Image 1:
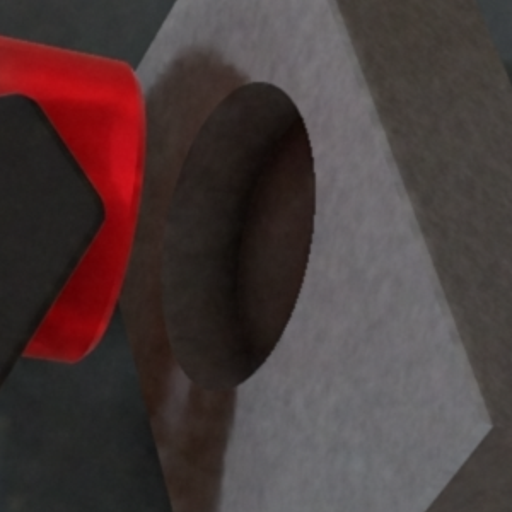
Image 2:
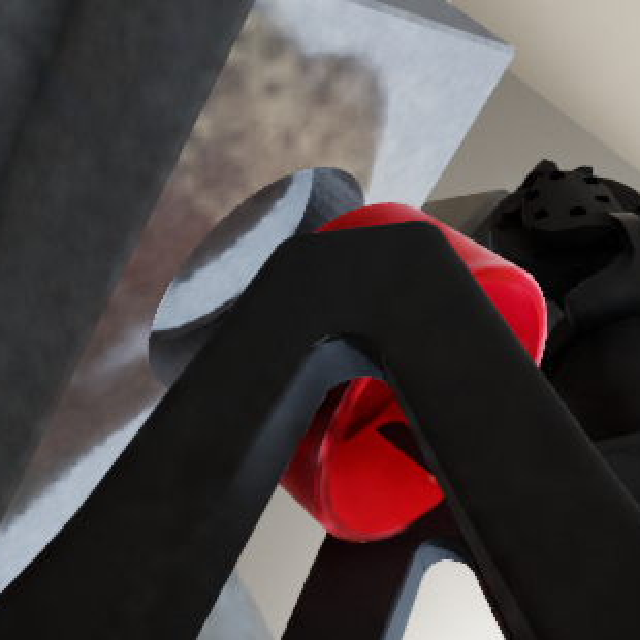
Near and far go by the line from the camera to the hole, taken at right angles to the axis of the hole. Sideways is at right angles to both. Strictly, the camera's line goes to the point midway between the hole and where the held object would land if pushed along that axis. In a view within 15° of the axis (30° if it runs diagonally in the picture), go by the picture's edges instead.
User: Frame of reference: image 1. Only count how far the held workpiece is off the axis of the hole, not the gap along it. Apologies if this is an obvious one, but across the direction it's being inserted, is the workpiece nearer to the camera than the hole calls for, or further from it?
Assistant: further

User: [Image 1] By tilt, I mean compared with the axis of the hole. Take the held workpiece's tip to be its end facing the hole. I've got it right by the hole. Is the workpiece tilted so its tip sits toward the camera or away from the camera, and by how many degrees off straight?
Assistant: Tip toward the camera, 13°

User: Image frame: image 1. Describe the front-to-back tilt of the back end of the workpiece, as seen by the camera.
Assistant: Leaning away from the camera
